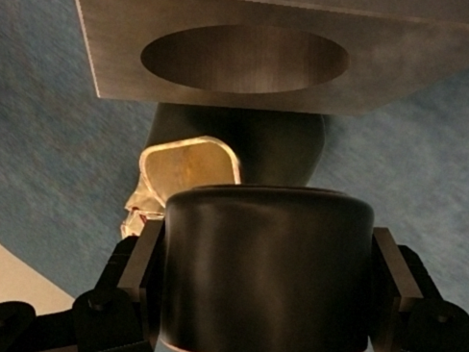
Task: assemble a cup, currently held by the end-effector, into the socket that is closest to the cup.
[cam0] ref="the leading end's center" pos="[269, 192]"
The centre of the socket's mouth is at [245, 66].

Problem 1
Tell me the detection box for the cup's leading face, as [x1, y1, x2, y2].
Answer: [180, 182, 361, 200]
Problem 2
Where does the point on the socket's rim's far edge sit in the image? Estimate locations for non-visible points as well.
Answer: [247, 93]
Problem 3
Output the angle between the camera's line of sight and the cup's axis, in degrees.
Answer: 85°
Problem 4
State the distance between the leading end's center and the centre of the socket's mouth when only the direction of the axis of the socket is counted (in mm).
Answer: 35 mm
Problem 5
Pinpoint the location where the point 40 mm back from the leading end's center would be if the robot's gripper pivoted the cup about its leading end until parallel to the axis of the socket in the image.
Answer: [267, 336]
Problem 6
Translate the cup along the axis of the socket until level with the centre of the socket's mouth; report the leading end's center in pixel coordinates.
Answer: [271, 65]
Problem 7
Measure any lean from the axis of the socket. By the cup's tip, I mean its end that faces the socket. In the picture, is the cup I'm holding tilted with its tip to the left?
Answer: No
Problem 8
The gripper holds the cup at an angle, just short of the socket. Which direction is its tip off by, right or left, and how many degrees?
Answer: Right, 2 degrees
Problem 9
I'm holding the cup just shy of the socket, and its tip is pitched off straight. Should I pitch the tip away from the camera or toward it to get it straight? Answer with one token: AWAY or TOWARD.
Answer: TOWARD
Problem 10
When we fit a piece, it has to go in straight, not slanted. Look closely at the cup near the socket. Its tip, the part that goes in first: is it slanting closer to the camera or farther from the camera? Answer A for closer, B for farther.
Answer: B
